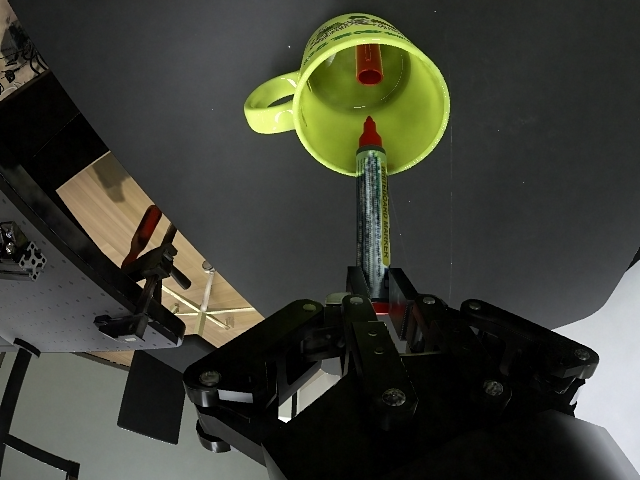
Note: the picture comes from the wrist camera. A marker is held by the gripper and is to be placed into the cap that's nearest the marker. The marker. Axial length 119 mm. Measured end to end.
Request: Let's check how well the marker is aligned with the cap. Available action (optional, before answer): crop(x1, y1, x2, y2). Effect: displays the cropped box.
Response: crop(310, 30, 430, 150)
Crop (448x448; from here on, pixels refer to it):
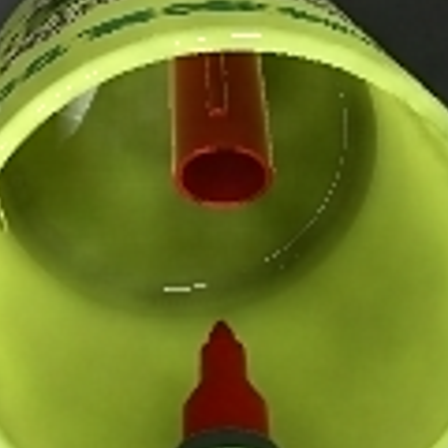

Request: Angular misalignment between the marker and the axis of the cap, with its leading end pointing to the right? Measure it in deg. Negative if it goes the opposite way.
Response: 0

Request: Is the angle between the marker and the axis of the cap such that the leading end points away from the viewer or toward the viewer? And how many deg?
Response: Away, 3°

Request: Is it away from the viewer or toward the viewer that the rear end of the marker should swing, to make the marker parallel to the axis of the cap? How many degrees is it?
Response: Away, 3°

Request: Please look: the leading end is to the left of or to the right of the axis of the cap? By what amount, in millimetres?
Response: Left, 1.8 mm

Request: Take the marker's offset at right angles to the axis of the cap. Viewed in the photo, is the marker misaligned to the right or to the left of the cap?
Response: Left

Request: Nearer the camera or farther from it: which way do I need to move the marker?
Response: Nearer the camera.

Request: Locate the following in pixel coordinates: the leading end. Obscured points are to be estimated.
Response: (220, 321)

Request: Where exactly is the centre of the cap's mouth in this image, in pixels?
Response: (223, 177)

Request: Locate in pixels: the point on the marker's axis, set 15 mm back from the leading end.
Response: (224, 394)

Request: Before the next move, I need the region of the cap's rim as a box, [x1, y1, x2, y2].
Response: [181, 150, 265, 203]

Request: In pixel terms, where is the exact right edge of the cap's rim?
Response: (266, 176)

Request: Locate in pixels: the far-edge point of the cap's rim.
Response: (224, 203)

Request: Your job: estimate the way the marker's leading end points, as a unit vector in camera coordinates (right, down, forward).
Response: [0.03, -0.97, 0.25]

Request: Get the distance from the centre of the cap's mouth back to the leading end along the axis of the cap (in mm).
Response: 30.0 mm

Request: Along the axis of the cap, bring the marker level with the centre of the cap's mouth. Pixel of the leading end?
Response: (214, 186)
